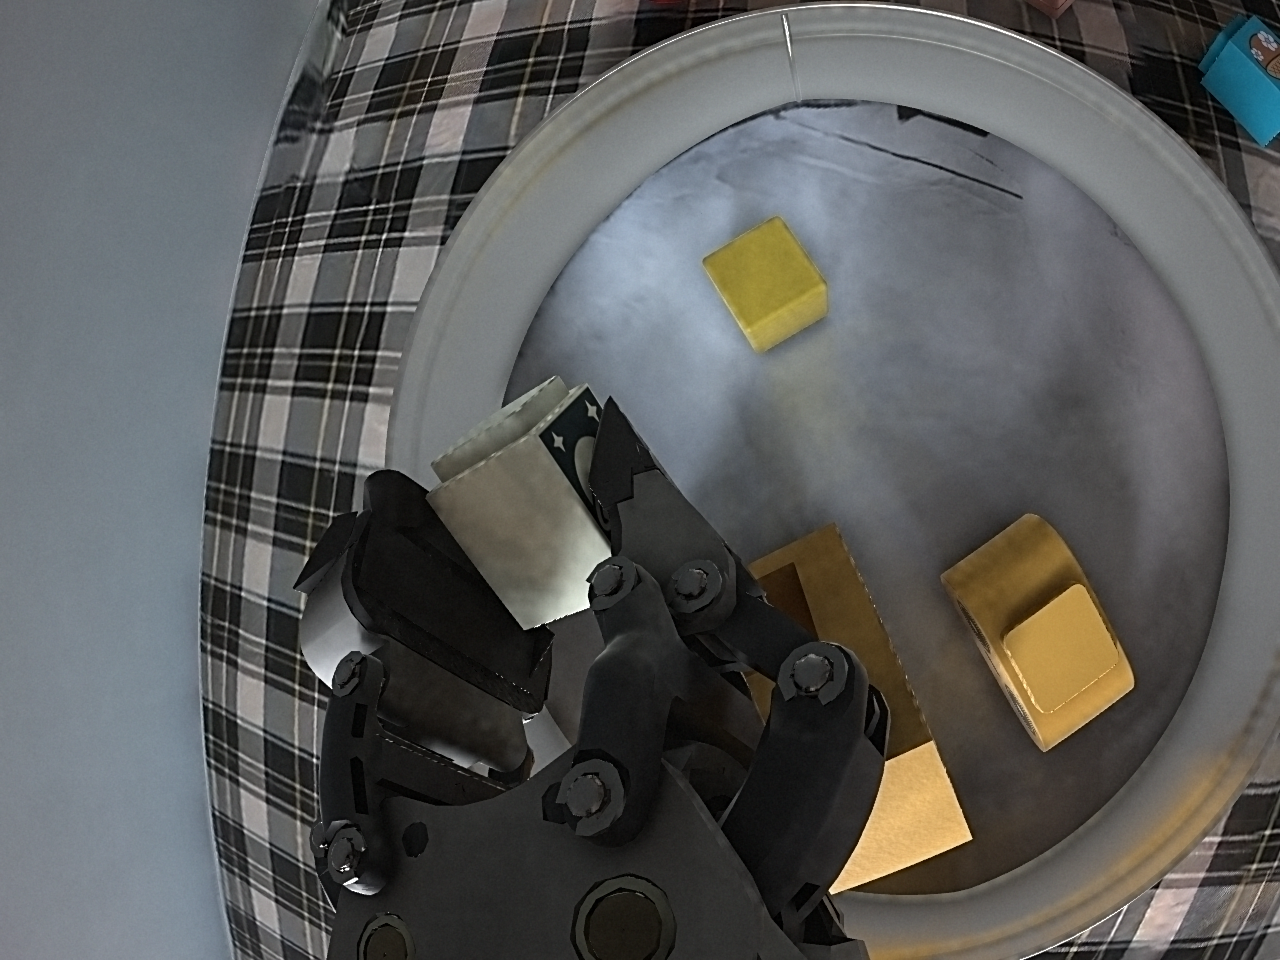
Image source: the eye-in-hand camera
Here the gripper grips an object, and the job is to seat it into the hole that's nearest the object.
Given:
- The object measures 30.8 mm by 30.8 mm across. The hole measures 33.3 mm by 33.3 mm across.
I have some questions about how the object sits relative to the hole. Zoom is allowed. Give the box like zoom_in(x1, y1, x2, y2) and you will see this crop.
zoom_in(410, 370, 950, 910)
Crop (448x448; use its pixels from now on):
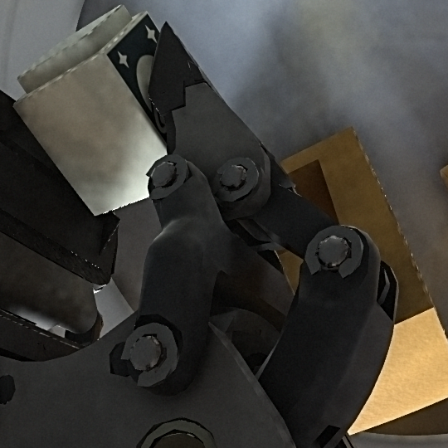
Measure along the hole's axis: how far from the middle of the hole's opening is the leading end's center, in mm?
32.3 mm
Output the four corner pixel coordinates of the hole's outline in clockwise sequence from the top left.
[224, 203], [318, 158], [340, 227], [228, 276]
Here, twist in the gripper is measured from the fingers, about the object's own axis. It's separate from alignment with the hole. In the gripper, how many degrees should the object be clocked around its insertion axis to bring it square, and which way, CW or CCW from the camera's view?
10° CCW
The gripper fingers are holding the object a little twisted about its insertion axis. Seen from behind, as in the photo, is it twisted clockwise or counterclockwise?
Clockwise
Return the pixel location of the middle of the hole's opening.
[276, 214]
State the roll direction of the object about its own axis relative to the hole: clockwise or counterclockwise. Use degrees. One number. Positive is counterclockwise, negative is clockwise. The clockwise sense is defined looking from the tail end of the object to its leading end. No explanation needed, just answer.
-12
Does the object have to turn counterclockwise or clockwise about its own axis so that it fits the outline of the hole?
counterclockwise
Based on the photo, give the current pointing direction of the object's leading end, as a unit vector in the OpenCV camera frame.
[0.52, 0.81, 0.26]
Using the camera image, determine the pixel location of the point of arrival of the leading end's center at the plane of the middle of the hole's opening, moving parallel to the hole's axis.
[216, 243]
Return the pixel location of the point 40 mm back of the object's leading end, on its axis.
[72, 43]
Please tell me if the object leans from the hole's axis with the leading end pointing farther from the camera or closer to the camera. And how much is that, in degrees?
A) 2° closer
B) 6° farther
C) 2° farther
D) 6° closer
D
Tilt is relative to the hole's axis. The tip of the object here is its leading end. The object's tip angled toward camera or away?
toward
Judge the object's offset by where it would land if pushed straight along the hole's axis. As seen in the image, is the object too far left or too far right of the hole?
Too far left
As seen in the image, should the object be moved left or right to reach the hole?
Right
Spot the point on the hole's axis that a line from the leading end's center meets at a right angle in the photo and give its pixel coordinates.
[222, 131]
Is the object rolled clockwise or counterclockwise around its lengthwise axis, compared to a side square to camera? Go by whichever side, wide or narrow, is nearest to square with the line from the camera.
clockwise
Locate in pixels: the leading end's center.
[157, 166]
